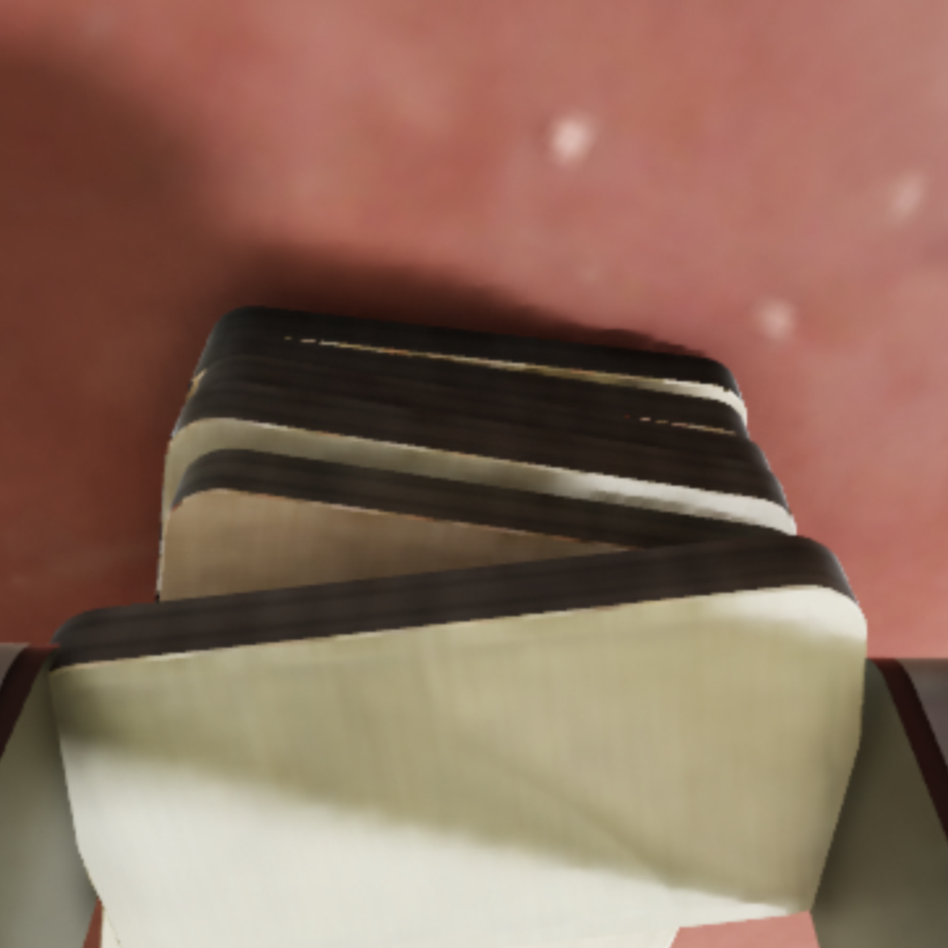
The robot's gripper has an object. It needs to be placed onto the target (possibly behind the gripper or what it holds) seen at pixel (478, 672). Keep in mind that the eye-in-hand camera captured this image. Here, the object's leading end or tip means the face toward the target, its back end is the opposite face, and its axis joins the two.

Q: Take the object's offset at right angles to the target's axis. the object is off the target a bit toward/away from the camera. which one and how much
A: toward, 6.7 mm

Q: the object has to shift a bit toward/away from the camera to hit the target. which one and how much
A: away, 6.7 mm

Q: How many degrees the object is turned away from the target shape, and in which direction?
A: 18° counterclockwise

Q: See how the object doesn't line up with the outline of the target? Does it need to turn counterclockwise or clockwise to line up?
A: clockwise

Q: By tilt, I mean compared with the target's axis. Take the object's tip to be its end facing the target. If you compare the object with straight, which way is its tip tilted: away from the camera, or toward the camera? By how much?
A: Away from the camera, 4 degrees

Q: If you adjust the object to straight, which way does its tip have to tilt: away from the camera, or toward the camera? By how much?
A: Toward the camera, 4 degrees
